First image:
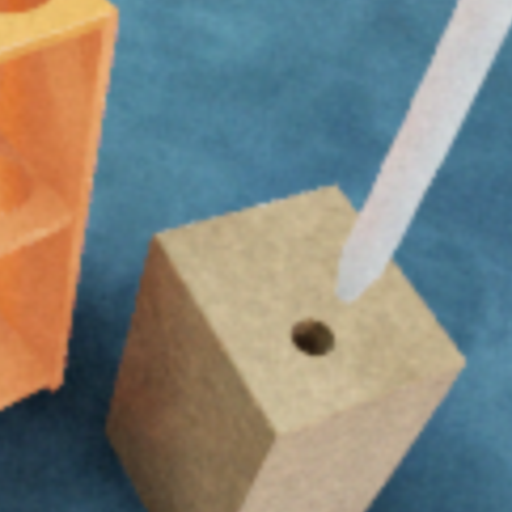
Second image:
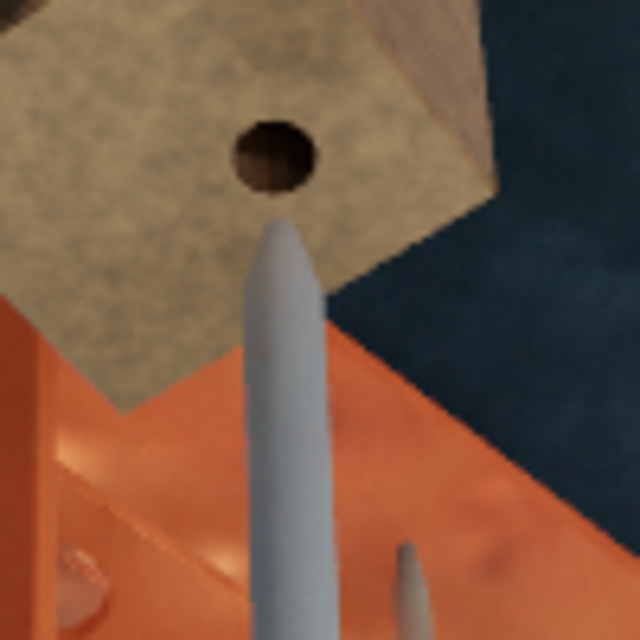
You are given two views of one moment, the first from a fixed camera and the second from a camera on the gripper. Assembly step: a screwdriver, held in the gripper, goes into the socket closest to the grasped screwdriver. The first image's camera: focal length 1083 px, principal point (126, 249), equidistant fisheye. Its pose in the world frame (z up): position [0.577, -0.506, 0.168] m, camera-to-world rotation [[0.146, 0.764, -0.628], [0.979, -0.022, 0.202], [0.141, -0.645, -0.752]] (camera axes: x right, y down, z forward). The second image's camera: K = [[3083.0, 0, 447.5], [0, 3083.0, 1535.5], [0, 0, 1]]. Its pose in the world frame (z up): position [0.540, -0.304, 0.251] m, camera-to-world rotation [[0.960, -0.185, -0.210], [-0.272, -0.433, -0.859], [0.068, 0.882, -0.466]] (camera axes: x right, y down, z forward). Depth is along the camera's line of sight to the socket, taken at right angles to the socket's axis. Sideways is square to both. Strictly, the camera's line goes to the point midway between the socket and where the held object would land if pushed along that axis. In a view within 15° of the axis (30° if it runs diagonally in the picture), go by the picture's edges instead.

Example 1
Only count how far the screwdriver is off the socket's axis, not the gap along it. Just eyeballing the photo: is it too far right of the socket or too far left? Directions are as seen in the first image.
It's too far right.
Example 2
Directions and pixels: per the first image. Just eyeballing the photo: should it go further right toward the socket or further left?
It should go further left.
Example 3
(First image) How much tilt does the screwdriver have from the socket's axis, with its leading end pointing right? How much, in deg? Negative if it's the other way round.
-1
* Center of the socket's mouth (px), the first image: (312, 337)
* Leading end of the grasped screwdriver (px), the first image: (345, 294)
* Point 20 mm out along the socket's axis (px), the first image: (356, 241)
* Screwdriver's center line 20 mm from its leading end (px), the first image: (399, 187)
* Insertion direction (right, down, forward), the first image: [-0.14, 0.64, 0.75]
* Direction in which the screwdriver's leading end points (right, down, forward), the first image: [-0.17, 0.65, 0.74]
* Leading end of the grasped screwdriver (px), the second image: (279, 234)
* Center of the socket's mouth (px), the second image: (274, 157)
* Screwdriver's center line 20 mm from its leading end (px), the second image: (287, 426)
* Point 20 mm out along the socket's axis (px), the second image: (285, 348)
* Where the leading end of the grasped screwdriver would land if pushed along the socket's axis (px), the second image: (273, 139)
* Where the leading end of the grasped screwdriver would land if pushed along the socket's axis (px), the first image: (323, 339)
